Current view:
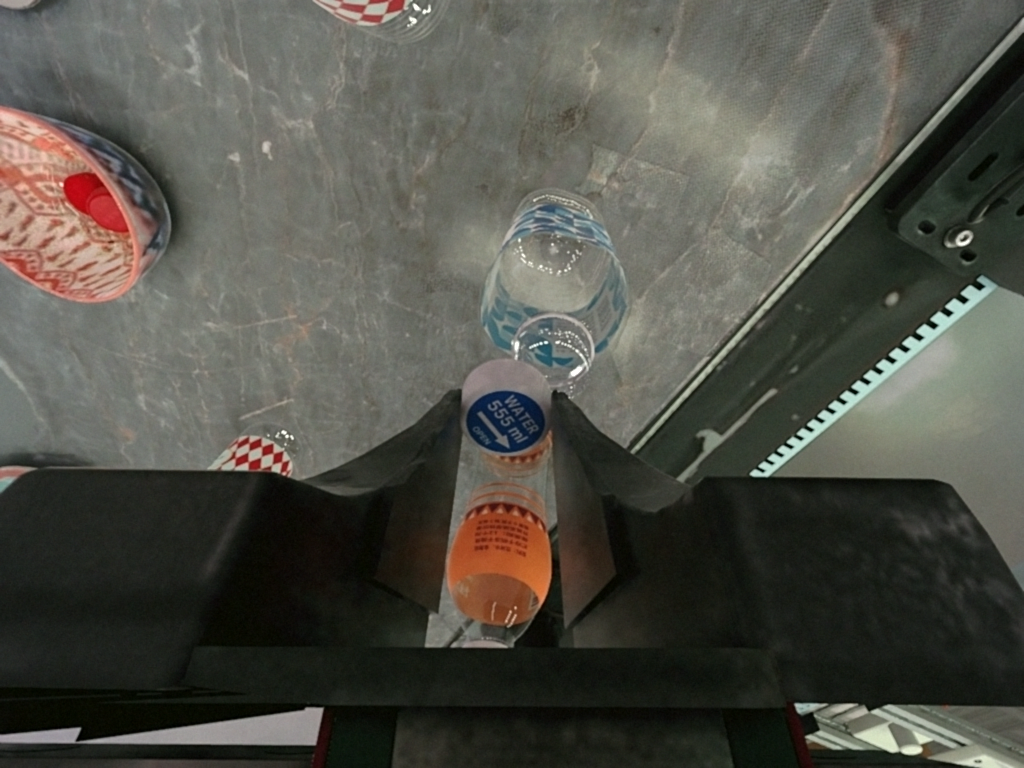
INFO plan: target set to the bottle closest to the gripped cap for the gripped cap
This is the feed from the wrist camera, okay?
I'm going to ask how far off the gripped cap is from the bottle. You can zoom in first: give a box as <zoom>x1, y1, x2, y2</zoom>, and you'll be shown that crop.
<zoom>370, 290, 670, 590</zoom>
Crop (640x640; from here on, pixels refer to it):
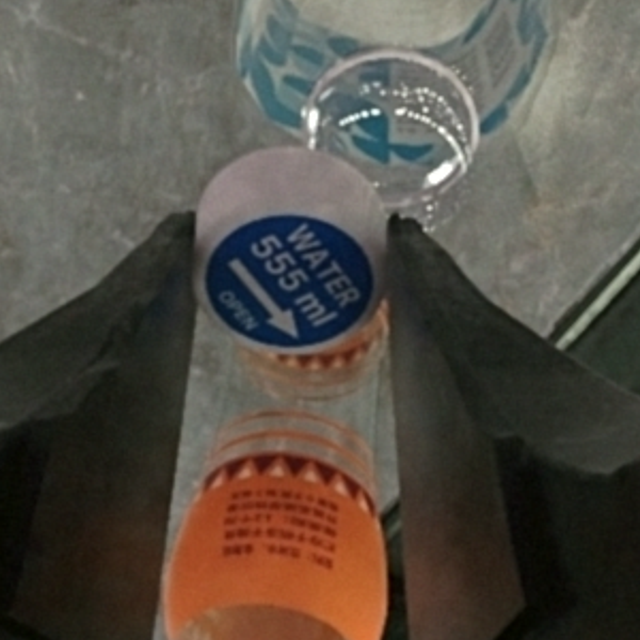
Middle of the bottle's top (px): (388, 175)
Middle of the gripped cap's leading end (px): (291, 227)
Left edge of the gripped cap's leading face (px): (196, 222)
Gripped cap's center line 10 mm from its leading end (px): (289, 265)
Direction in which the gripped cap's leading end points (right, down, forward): [0.01, -0.54, 0.84]
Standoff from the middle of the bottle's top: 2 mm
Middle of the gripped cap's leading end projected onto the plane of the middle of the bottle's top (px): (292, 219)

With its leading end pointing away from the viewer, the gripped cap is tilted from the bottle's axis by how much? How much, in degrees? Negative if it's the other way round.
0

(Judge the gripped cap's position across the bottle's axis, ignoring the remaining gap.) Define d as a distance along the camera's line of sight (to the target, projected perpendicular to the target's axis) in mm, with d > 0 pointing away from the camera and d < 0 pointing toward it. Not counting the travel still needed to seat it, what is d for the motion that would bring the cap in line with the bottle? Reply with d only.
-10

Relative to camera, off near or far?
Far

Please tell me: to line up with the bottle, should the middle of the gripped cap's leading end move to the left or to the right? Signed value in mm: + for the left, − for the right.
-15

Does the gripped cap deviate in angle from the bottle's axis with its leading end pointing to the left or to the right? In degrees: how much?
Left, 5 degrees
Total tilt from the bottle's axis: 5 degrees
